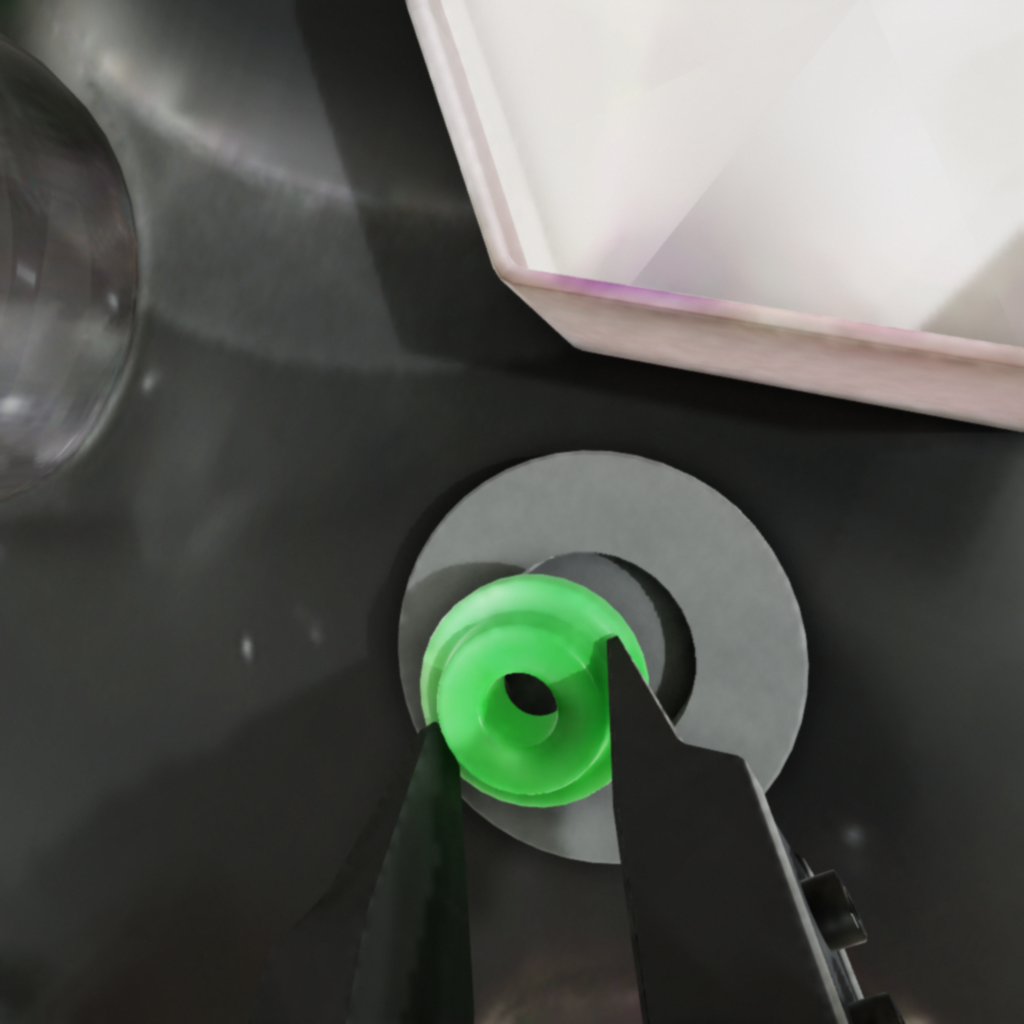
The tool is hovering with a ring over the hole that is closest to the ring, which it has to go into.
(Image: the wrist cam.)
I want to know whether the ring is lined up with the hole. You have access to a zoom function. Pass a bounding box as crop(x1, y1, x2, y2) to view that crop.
crop(410, 420, 840, 850)
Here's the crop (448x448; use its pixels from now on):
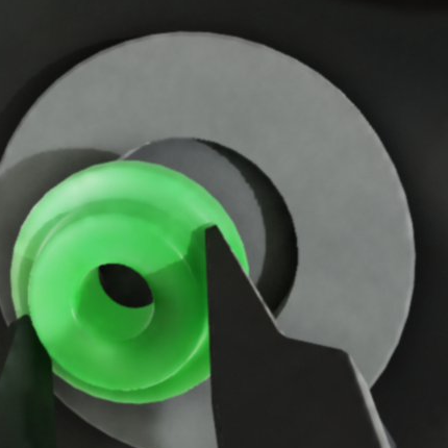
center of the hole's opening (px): (183, 248)
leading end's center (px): (132, 273)
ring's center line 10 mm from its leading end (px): (118, 296)
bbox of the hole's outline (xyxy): [79, 137, 297, 358]
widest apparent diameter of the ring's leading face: 233 px
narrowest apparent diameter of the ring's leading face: 218 px
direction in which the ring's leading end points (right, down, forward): [0.22, -0.07, 0.97]
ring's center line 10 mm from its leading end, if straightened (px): (112, 292)
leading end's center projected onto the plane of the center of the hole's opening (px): (154, 252)

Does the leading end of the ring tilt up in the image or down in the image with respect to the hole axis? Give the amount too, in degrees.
up, 3°

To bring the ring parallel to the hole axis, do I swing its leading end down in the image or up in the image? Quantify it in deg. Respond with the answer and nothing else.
down, 3°

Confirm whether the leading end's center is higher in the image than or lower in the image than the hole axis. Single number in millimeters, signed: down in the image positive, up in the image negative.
1
